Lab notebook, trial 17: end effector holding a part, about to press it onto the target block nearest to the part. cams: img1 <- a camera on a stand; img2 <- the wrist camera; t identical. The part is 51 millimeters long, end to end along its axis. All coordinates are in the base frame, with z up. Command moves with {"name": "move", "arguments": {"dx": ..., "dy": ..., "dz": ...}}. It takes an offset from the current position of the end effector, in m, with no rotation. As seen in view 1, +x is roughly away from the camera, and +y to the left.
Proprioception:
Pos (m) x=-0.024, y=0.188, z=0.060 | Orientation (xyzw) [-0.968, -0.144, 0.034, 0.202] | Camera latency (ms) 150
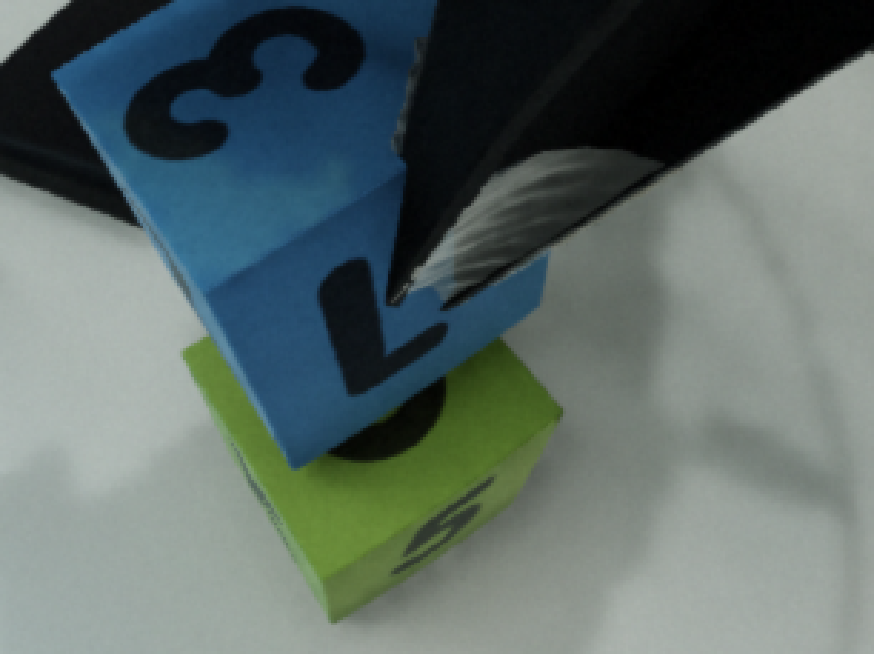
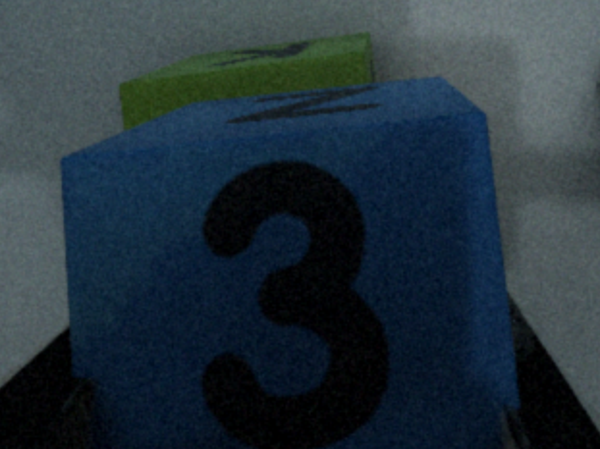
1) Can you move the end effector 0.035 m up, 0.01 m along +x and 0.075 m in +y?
{"name": "move", "arguments": {"dx": 0.010, "dy": 0.075, "dz": 0.035}}
